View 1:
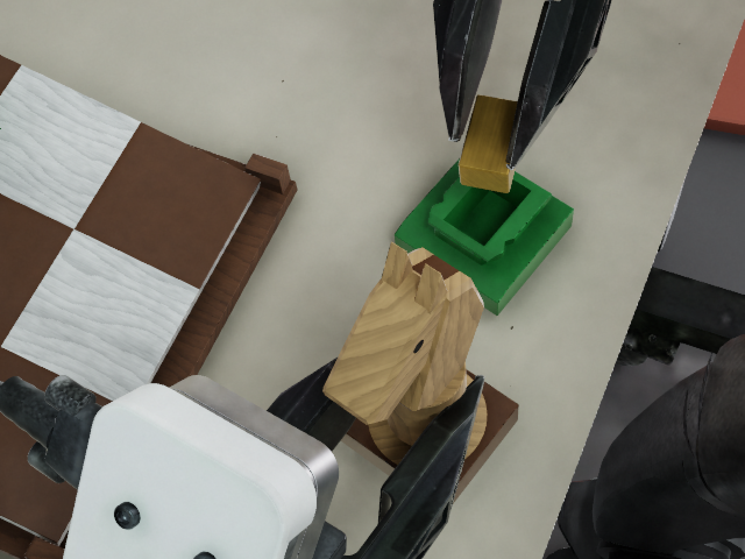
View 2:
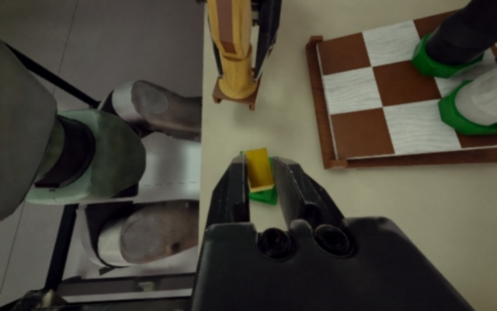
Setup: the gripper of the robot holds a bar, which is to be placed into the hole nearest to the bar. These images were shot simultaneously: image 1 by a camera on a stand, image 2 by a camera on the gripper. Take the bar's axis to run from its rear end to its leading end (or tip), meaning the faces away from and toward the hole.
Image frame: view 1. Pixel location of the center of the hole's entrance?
[487, 205]
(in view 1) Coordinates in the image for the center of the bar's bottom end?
[493, 154]
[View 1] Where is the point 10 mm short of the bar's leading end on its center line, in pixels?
[492, 139]
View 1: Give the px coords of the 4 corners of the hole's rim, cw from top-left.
[490, 165], [532, 190], [484, 246], [442, 219]
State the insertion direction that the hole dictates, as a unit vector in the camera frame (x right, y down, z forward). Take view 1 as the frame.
[0.07, 0.47, 0.88]
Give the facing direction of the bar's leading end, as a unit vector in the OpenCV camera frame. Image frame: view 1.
[0.12, 0.35, 0.93]
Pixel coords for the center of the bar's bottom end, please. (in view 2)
[257, 172]
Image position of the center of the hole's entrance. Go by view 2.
[257, 177]
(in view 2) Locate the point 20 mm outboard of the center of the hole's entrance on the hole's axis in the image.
[259, 175]
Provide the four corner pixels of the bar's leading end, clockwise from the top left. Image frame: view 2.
[243, 158], [264, 154], [272, 188], [250, 192]
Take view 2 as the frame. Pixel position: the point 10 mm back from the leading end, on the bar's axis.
[258, 168]
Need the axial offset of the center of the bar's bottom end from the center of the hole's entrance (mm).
32.4 mm
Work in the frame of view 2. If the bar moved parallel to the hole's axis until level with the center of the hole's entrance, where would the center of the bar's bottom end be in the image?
[255, 178]
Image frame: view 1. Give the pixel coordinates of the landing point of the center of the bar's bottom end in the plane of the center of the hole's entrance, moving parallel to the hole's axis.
[492, 206]
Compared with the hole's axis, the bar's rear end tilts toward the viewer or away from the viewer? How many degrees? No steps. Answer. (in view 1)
toward, 7°
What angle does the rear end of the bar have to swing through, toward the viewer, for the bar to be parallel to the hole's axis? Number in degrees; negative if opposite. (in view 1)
-7
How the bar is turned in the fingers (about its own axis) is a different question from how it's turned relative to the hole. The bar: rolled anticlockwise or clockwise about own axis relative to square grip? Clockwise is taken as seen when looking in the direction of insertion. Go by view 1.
anticlockwise
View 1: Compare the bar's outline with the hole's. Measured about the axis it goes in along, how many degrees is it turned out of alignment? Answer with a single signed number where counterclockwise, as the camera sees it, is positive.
+23 degrees
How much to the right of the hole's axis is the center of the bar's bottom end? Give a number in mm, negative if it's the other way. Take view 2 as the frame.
-1.7
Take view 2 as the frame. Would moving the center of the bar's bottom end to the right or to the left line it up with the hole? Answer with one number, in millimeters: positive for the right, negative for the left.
1.7
